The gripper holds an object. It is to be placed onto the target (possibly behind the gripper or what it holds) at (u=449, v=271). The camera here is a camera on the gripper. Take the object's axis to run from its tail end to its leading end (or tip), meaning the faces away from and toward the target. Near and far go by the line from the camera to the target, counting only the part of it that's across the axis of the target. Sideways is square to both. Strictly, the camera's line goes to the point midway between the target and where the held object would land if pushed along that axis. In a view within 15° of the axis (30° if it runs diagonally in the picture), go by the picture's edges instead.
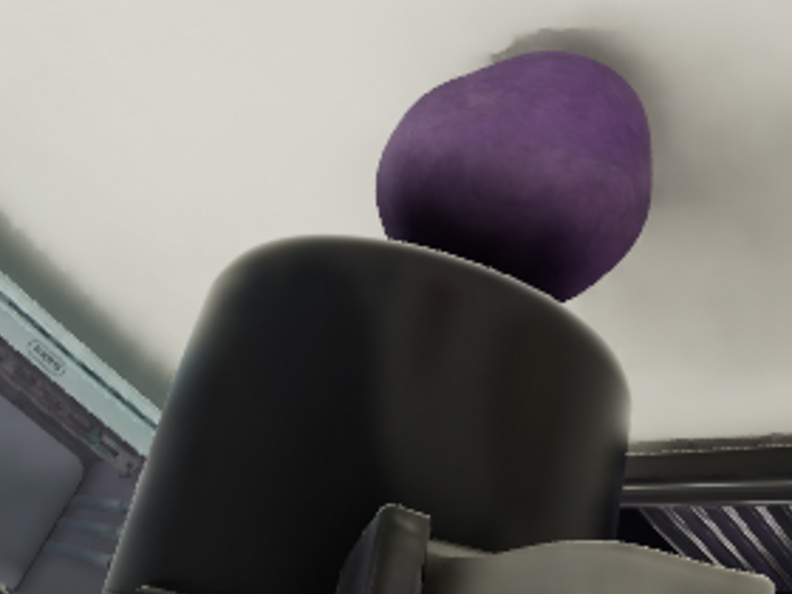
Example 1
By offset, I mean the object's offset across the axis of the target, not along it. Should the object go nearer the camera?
Yes
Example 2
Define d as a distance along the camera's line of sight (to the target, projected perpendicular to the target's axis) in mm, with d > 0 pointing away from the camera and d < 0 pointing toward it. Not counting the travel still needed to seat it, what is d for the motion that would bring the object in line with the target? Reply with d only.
-4.1
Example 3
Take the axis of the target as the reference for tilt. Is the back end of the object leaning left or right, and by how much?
Right, 13°
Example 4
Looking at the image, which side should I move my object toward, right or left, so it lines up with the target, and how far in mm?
Left, 1.5 mm
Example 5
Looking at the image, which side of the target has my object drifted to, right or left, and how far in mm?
Right, 1.5 mm
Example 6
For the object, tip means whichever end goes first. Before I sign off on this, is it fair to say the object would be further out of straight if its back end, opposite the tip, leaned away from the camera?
Yes
